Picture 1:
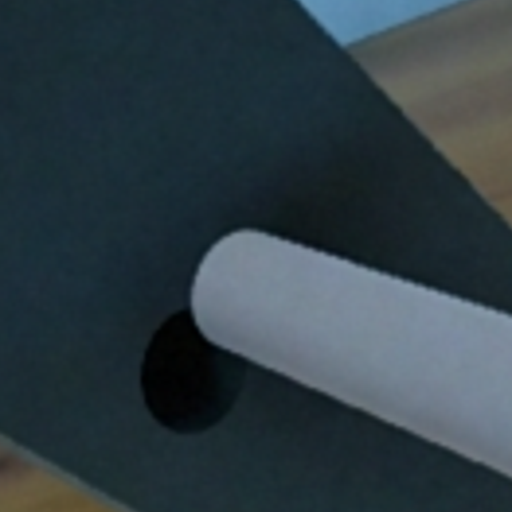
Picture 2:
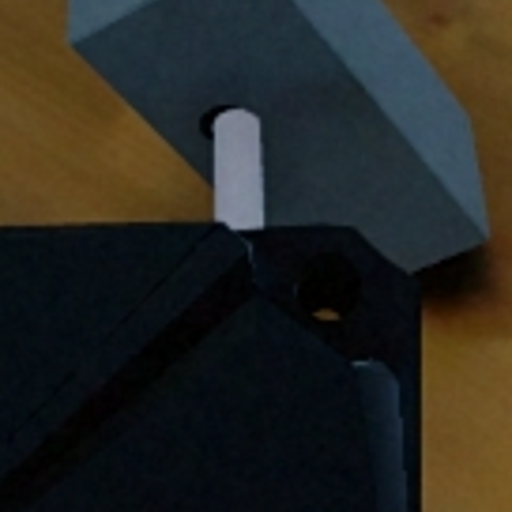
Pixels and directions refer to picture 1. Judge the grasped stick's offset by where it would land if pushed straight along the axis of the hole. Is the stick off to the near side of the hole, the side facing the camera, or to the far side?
near
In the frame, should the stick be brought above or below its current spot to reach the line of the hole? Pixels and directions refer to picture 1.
Below
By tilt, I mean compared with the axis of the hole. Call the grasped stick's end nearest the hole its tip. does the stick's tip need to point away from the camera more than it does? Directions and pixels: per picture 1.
yes
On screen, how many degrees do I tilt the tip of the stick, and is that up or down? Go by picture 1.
5°, down
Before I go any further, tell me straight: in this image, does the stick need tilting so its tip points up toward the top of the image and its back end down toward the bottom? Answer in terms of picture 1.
No
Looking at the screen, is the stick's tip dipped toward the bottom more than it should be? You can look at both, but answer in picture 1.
No
